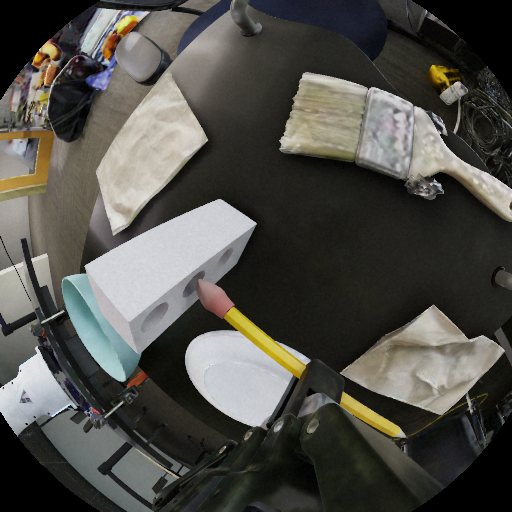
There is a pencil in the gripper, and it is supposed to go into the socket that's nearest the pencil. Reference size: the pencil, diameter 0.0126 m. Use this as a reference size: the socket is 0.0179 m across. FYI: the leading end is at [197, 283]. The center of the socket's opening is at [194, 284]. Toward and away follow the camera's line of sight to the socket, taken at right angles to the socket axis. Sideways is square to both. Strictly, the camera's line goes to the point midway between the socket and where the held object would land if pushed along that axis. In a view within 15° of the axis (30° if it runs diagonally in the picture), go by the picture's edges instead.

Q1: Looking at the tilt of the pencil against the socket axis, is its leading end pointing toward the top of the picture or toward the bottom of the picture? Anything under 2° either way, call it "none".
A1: Up
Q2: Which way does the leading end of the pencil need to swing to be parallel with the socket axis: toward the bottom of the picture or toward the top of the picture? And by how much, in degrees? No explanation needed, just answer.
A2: Down, 4°
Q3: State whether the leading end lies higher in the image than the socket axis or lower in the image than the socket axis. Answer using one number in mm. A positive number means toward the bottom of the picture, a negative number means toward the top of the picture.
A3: -1.6
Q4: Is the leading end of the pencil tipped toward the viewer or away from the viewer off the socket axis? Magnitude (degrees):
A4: Away, 3°
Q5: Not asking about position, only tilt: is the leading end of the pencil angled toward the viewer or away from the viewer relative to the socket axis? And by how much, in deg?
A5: Away, 3°
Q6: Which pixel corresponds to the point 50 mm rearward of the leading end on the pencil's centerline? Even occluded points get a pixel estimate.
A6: [274, 350]
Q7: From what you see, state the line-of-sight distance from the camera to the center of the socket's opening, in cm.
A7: 10.7 cm
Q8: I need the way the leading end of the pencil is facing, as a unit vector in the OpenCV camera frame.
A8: [-0.76, -0.61, 0.21]
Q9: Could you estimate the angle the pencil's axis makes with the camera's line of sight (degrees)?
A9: 71°
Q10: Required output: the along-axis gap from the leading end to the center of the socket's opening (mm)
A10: 1.4 mm
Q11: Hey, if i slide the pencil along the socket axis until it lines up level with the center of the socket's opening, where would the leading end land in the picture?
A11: [195, 281]
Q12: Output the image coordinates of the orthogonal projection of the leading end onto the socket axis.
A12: [196, 286]
